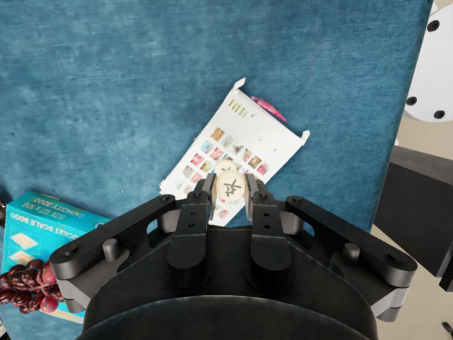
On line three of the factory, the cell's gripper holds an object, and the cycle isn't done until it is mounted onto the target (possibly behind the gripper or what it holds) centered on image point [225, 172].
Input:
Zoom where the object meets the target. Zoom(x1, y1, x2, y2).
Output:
zoom(160, 120, 260, 220)
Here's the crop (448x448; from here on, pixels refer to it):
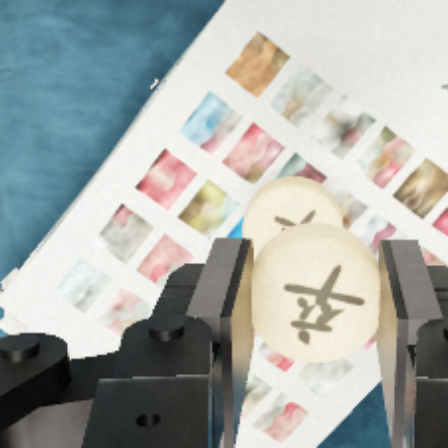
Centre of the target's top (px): (292, 234)
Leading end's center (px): (315, 282)
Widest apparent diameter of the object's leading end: 132 px
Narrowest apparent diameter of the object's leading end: 121 px
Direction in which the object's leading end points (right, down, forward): [0.03, -0.34, 0.94]
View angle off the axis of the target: 20°
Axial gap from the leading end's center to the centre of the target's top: 49 mm
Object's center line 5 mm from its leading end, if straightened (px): (315, 292)
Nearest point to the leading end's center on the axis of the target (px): (283, 319)

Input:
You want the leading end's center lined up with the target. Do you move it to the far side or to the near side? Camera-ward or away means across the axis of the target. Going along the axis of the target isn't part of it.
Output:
Far side

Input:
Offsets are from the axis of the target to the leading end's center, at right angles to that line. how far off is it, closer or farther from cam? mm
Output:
closer, 8 mm
